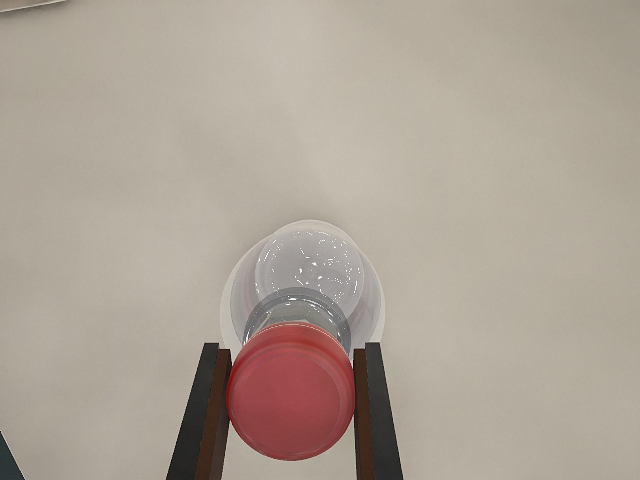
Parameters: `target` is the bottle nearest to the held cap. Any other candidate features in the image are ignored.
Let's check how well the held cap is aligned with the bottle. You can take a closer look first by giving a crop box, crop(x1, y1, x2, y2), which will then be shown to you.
crop(220, 260, 430, 470)
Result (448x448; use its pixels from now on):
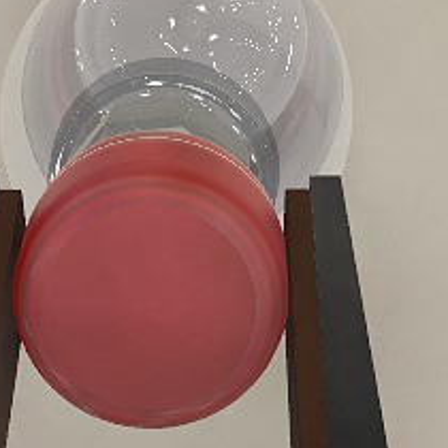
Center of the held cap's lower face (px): (156, 251)
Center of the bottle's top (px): (155, 216)
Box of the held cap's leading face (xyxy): [29, 128, 282, 371]
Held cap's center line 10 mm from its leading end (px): (152, 281)
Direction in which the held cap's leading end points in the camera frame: [0.00, -0.14, 0.99]
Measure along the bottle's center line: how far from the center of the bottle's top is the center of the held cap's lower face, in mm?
Hard to tell from nearly end-on: roughly 0 to 18 mm. A side view would help.
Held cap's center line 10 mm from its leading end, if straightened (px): (151, 275)
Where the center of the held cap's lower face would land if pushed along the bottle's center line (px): (157, 241)
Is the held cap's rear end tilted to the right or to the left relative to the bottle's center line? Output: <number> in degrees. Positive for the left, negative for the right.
-1
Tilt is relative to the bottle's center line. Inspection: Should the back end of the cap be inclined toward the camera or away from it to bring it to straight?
The back end should be inclined 4° toward the camera.
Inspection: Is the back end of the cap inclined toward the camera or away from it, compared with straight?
The back end is inclined 4° away from the camera.
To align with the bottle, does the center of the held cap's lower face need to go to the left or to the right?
Left
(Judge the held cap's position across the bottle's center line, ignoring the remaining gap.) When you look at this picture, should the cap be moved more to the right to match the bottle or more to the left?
left
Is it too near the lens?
No
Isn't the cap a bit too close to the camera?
No
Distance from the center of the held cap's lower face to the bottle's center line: 3.4 mm
